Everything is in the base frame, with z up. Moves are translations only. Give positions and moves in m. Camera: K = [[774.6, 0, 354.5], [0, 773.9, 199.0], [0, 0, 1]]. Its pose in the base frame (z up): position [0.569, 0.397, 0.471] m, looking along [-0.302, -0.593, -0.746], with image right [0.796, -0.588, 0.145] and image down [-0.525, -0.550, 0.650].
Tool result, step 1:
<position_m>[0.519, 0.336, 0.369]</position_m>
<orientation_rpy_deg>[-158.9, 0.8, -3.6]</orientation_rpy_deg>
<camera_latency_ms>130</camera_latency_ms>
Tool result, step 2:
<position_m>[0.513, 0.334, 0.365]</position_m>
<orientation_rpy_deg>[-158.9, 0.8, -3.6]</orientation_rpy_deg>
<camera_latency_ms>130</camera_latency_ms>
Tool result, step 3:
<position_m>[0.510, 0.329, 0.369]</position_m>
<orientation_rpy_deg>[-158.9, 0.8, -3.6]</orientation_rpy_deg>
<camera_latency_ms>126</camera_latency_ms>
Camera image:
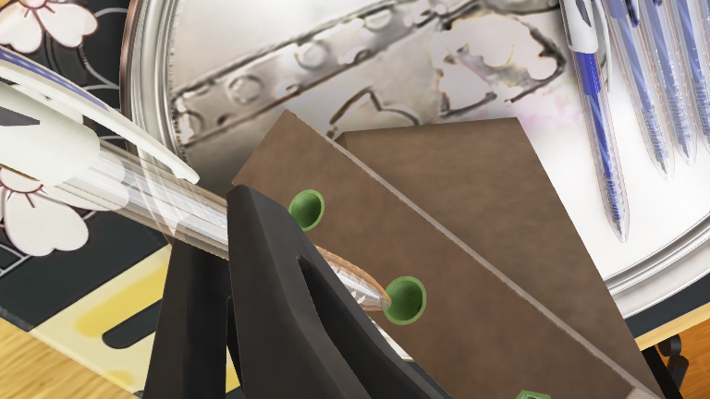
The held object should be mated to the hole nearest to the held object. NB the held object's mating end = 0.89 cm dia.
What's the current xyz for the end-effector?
[0.510, 0.329, 0.369]
